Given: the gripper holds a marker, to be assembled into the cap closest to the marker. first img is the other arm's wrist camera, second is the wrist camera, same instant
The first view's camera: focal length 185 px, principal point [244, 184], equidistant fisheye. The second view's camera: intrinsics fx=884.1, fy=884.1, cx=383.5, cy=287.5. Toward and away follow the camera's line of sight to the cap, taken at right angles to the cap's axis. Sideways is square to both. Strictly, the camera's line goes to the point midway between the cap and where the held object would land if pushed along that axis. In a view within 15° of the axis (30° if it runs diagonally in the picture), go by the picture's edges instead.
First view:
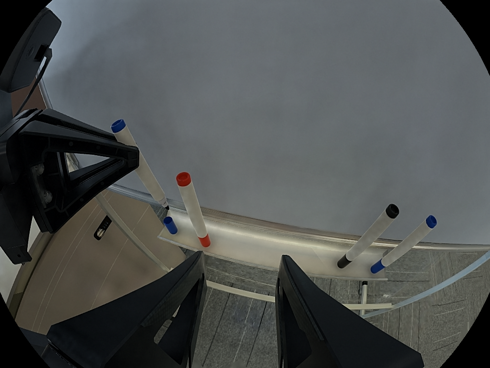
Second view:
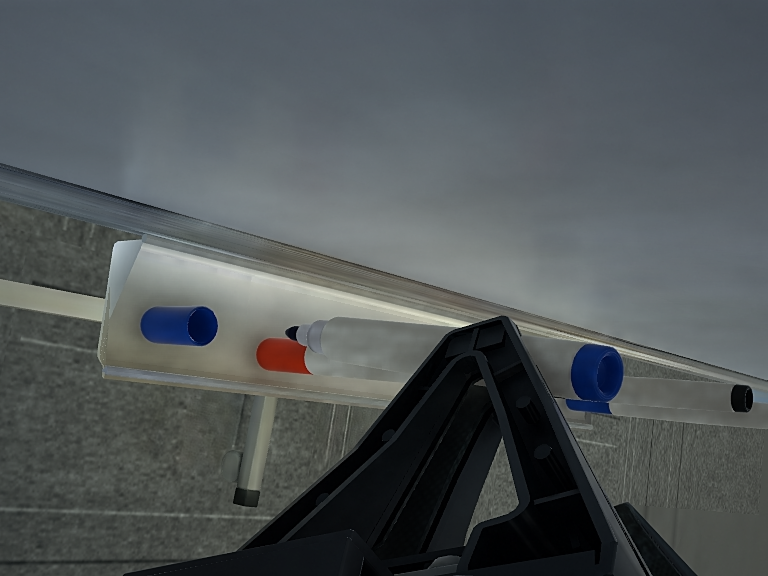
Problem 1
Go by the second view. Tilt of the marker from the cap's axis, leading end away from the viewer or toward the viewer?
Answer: away

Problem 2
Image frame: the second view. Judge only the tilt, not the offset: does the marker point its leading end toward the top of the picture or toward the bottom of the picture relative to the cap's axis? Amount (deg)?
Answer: up, 2°

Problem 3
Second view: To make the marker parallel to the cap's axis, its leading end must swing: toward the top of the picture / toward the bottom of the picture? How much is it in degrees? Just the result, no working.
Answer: down, 2°

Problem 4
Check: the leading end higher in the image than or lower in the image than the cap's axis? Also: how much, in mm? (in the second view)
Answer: lower, 0.1 mm

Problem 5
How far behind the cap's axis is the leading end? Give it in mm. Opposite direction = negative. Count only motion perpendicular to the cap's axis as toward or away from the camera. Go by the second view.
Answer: 9.9

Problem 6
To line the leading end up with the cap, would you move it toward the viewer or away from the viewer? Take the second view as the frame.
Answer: toward
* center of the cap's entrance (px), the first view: [167, 220]
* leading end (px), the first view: [168, 209]
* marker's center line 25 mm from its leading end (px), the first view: [157, 192]
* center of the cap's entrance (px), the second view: [202, 326]
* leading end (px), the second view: [287, 332]
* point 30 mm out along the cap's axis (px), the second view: [277, 331]
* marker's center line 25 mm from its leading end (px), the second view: [350, 340]
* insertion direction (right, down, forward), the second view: [-0.74, -0.01, 0.67]
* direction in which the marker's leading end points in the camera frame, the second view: [-0.68, -0.04, 0.74]
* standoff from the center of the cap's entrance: 22.7 mm
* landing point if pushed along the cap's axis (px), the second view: [231, 328]
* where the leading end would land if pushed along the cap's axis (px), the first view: [175, 222]
